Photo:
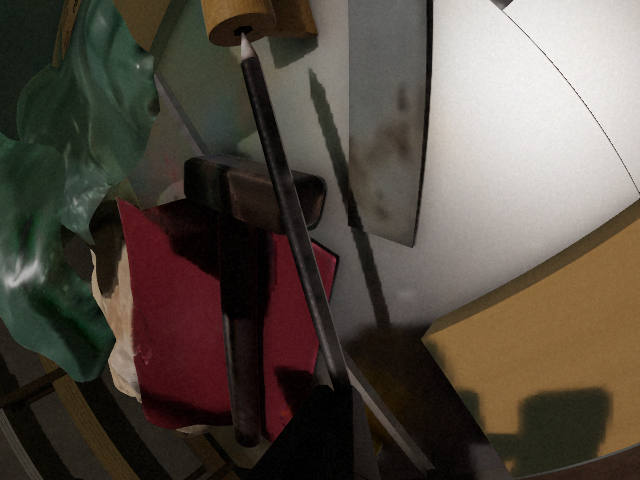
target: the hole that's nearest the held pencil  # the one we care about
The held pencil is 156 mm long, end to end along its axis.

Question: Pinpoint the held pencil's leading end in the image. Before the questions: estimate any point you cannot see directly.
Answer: (242, 33)
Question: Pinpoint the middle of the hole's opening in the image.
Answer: (242, 30)
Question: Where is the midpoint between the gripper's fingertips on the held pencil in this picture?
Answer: (338, 389)
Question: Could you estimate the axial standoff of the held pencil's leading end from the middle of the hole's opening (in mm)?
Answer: 5.9 mm
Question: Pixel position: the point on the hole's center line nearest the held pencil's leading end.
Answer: (245, 43)
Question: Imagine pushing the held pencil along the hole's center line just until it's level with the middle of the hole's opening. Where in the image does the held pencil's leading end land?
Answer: (239, 19)
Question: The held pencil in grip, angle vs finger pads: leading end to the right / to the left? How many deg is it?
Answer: right, 0.3°
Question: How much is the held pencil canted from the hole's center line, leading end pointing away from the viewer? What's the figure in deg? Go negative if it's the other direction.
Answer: +3.9
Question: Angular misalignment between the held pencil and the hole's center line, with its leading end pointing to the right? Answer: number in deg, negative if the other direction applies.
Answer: -0.8
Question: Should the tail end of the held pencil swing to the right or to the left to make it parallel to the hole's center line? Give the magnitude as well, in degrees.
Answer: left, 0.8°
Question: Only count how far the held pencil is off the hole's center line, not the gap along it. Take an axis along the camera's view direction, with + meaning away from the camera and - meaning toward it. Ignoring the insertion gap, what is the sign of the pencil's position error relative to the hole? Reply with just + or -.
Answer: -
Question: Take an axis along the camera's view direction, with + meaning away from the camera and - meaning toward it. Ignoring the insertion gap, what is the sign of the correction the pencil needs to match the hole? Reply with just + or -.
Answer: +
